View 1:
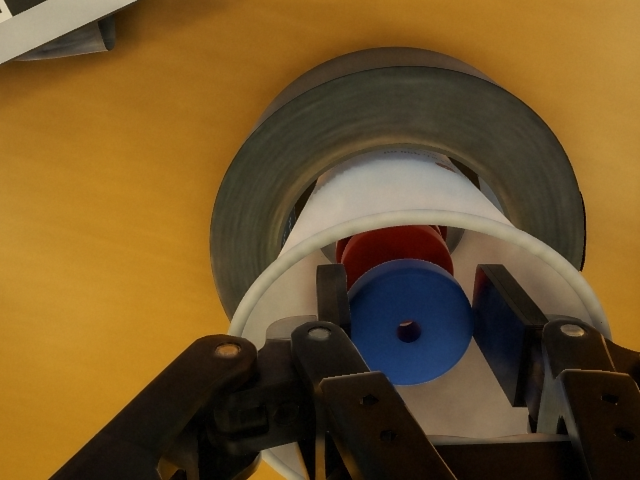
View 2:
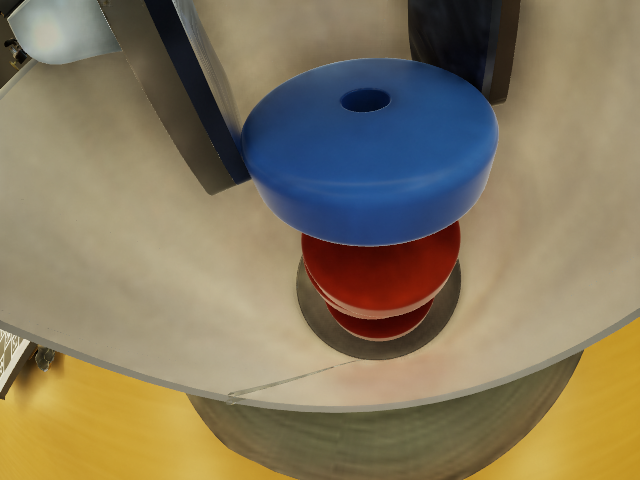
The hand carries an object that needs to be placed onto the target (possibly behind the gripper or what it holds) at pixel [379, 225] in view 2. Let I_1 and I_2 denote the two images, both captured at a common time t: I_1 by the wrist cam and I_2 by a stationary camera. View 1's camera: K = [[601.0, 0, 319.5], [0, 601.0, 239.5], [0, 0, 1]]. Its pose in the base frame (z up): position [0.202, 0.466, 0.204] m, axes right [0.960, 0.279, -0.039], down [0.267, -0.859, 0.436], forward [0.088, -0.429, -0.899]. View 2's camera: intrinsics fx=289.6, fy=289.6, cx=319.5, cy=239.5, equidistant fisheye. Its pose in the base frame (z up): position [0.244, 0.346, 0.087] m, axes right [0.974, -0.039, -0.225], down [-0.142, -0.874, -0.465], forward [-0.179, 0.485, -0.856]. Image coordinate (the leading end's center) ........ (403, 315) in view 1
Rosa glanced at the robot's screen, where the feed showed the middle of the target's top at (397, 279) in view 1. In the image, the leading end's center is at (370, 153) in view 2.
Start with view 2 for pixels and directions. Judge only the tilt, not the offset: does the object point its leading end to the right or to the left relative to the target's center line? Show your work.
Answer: Leading end at (370, 153)
10 mm back along its center line: (365, 98)
If it were straight, that would be at (363, 102)
The difference has a component of 2.4 px to the right
At about 7.29 px/mm, that's 2.4 / 7.29 = 0.3 mm
Its tail end leans asin(0.3 / 10) = 2° that way, so its leading end points to the left
Answer: Left

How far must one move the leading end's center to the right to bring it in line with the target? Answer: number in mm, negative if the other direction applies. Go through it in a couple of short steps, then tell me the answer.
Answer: Leading end at (370, 153), target at (379, 225)
Gap along the axis ≈ 22.1 mm
Pushed straight on, it lands at (379, 224)
Its miss has a component of 0.4 px to the left
Scale that way ≈ 4.49 px/mm
Offset = 0.4 / 4.49 = 0.1 mm
Answer: 0.1

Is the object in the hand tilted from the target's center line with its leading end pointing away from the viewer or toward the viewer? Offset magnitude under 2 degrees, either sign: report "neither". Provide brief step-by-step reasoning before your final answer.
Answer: Leading end at (370, 153)
10 mm back along its center line: (365, 98)
If it were straight, that would be at (363, 102)
The difference has a component of 4.3 px away from the viewer
At about 4.03 px/mm, that's 4.3 / 4.03 = 1.1 mm
Its tail end leans asin(1.1 / 10) = 6° that way, so its leading end points toward the viewer
Answer: Toward

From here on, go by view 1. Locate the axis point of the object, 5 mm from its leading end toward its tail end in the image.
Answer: (406, 323)

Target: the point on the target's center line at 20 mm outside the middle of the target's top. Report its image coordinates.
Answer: (402, 312)

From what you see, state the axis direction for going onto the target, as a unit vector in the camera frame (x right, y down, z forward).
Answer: [0.04, -0.44, 0.90]

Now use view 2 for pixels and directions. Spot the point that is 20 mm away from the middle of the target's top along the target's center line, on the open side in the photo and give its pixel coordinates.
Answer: (372, 164)

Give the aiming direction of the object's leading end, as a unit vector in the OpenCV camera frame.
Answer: [0.19, 0.56, 0.81]

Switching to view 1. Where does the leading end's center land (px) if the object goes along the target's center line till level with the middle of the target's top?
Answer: (397, 277)

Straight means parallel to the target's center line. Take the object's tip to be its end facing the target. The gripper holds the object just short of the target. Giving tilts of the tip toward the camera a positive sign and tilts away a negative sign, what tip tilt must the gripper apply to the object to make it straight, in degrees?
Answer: +4°

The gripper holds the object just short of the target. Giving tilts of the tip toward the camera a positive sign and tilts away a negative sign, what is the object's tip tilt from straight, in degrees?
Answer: -4°
